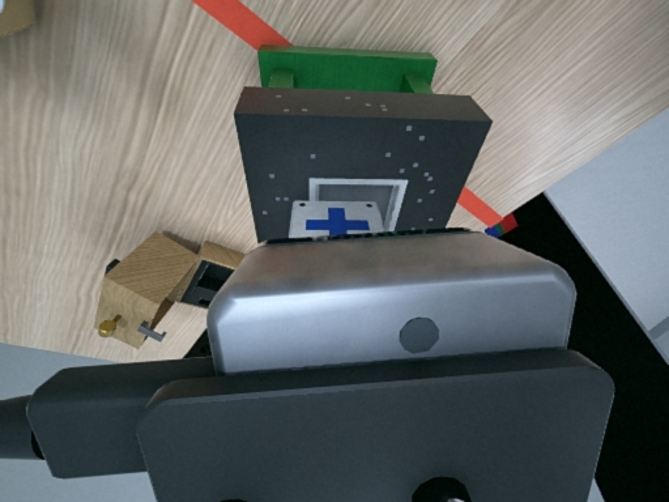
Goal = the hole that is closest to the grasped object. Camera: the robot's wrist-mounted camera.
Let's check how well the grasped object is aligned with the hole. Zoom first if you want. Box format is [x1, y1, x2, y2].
[230, 130, 430, 330]
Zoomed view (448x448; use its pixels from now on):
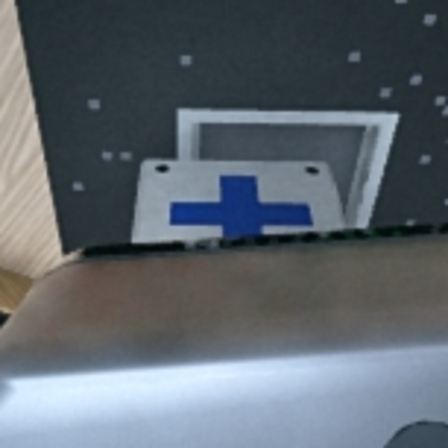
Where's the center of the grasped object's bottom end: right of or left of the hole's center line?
left
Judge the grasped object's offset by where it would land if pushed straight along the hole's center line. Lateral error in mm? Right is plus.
-14 mm
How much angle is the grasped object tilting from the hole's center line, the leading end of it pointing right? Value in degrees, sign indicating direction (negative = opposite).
0
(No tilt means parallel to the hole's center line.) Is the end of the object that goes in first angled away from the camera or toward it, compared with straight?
away
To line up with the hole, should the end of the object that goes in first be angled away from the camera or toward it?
toward
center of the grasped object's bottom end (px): [233, 233]
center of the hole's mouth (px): [278, 195]
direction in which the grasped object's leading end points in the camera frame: [-0.04, -0.66, 0.75]
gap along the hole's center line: 14 mm
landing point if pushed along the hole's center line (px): [230, 198]
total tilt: 7 degrees
